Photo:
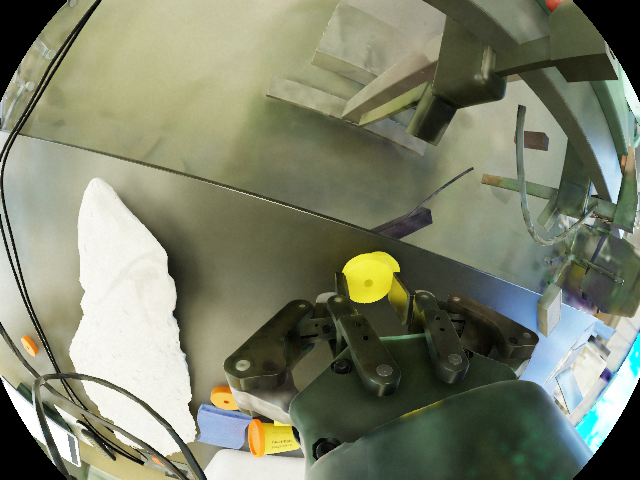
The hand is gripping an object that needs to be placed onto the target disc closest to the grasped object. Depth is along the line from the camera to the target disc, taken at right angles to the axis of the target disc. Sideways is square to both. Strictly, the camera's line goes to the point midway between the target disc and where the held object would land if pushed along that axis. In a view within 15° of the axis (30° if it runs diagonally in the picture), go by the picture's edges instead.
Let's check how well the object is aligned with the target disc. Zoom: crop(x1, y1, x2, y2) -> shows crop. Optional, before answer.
crop(290, 210, 410, 330)
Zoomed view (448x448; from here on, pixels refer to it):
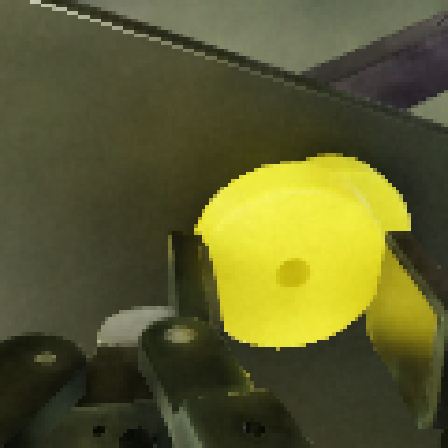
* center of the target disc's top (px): [336, 252]
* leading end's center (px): [283, 243]
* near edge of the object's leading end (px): [230, 179]
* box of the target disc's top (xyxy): [255, 172, 412, 325]
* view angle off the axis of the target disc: 37°
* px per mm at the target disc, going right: 4.8
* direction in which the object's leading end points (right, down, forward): [-0.01, -0.41, 0.91]
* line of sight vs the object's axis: 34°
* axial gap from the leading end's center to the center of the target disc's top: 6.9 mm
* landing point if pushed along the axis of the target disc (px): [272, 227]
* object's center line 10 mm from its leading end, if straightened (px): [302, 266]
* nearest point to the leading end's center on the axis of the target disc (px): [349, 267]

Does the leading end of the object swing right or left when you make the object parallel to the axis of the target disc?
left

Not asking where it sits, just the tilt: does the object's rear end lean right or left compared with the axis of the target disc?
left

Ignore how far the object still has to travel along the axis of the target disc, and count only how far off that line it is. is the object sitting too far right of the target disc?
no

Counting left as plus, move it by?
-7.0 mm

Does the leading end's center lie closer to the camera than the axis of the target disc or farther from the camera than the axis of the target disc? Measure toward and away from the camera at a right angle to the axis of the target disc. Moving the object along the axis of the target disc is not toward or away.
closer

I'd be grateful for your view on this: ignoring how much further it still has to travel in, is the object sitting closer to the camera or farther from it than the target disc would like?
closer
